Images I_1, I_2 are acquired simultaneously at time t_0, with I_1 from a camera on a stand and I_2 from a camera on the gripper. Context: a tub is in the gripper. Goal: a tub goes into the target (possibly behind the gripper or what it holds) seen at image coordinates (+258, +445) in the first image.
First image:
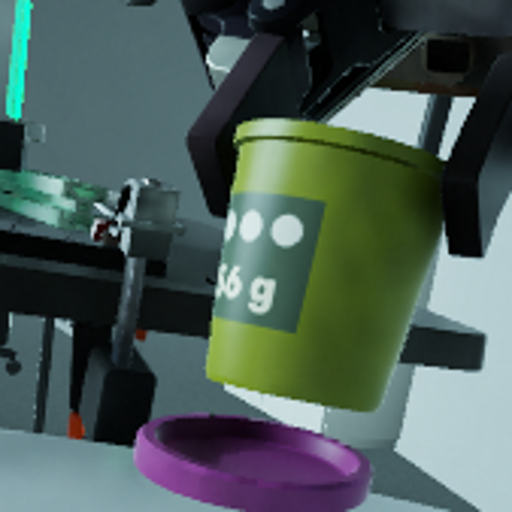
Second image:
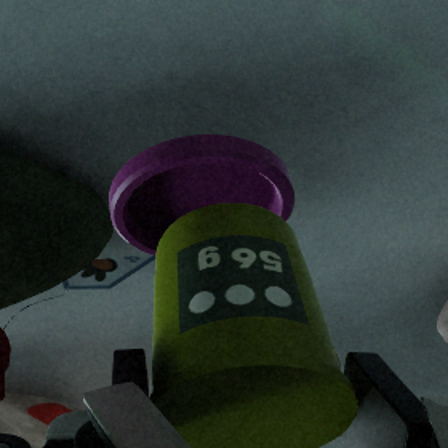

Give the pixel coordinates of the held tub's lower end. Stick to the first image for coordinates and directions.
[292, 394]
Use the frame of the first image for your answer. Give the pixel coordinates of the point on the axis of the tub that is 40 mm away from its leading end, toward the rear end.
[332, 201]
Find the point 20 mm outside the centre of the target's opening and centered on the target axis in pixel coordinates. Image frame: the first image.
[274, 352]
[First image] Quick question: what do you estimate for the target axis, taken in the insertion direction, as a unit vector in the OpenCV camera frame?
[-0.18, 0.96, 0.21]
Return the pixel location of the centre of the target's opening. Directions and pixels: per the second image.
[202, 214]
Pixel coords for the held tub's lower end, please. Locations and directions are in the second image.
[226, 250]
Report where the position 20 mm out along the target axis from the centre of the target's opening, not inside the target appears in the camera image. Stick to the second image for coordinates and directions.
[208, 278]
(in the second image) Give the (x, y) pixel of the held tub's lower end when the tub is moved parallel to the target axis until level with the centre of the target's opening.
[222, 211]
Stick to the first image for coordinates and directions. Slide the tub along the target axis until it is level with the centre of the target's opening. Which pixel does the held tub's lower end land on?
[282, 450]
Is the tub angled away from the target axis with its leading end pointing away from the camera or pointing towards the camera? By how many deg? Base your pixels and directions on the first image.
towards, 8 degrees
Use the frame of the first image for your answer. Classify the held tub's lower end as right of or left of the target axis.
right
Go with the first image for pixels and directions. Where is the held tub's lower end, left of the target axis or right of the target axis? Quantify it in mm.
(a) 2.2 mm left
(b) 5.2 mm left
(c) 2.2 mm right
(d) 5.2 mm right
d
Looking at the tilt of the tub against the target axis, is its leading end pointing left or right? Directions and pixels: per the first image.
left
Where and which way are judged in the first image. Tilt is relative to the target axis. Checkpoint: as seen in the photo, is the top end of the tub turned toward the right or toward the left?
right
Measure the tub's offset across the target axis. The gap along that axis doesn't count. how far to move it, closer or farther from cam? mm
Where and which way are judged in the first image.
farther, 1.2 mm
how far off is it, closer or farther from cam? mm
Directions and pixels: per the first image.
closer, 1.2 mm
